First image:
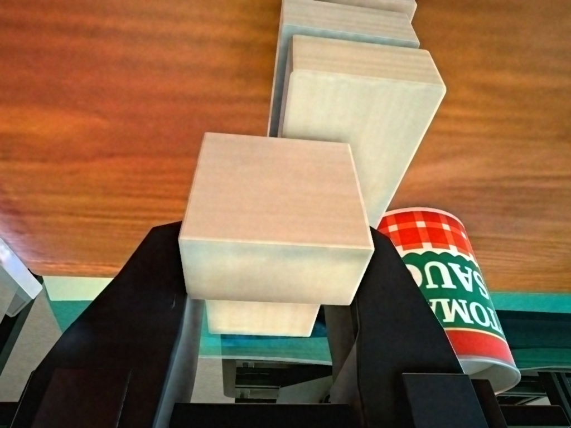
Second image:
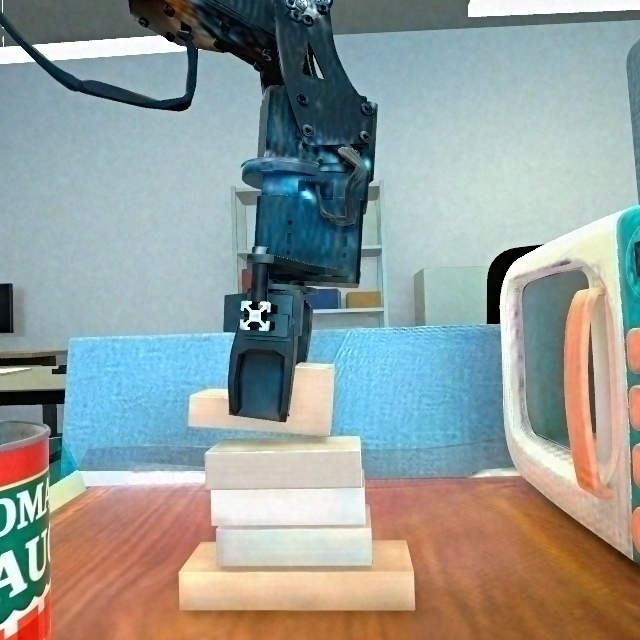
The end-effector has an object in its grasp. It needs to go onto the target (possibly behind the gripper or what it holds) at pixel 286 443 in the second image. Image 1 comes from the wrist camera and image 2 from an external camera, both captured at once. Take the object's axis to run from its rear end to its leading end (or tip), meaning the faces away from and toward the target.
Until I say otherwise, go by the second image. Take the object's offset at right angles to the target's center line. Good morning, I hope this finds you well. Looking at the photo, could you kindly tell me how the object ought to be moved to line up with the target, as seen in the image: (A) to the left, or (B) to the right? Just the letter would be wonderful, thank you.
B

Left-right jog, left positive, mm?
-9.6 mm

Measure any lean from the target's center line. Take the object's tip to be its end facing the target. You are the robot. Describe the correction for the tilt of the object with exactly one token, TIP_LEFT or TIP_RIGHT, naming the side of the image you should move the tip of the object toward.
TIP_RIGHT

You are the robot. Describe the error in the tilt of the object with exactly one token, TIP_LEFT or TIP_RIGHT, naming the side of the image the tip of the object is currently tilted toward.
TIP_LEFT

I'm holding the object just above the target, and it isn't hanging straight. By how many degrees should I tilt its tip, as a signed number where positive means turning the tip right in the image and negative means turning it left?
5°

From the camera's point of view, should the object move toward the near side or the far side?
Toward the near side.
